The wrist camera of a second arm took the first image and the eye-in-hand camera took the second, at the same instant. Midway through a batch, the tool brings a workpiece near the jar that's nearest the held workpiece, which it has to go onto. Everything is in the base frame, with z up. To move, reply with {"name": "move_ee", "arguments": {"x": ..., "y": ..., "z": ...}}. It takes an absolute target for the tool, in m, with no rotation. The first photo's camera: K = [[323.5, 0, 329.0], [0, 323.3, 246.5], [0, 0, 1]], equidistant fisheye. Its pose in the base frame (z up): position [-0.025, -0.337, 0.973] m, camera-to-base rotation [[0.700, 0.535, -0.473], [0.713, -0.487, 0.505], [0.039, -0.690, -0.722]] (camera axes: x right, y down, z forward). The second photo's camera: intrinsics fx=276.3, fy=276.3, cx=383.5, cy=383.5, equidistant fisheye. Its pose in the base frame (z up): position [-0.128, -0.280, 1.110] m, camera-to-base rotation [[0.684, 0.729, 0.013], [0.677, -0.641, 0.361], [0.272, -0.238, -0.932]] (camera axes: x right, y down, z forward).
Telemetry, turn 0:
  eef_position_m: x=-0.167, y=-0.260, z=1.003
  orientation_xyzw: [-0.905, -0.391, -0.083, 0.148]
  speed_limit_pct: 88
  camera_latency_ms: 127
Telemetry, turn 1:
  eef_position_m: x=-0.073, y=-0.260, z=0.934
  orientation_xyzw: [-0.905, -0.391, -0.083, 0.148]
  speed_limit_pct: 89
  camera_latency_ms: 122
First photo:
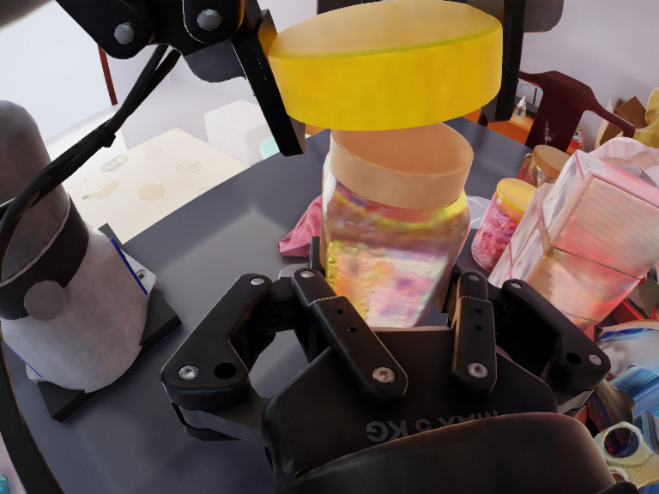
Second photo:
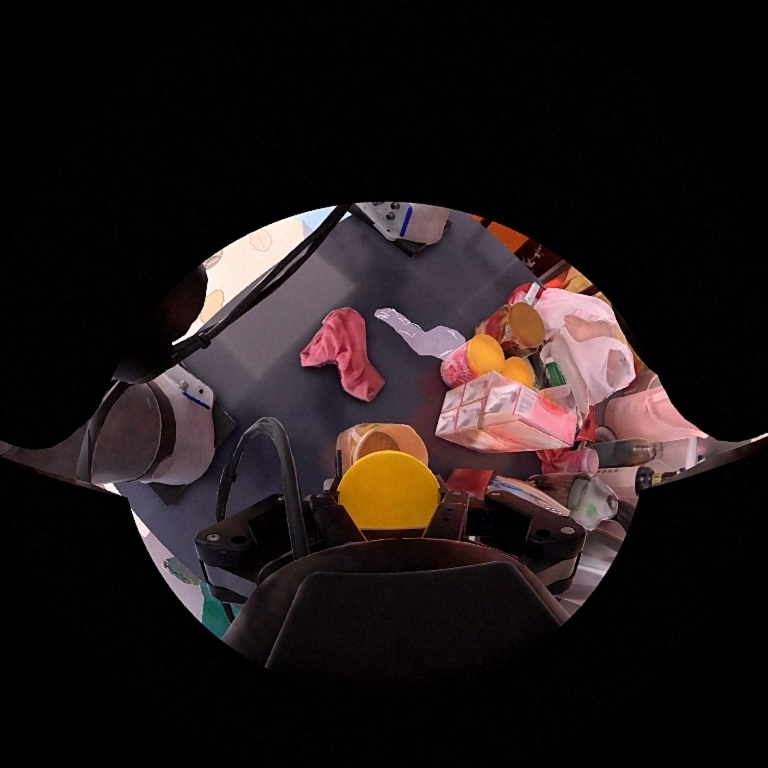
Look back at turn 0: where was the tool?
x=-0.167, y=-0.260, z=1.003

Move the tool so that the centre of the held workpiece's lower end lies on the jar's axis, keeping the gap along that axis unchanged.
{"name": "move_ee", "arguments": {"x": -0.079, "y": -0.236, "z": 0.934}}
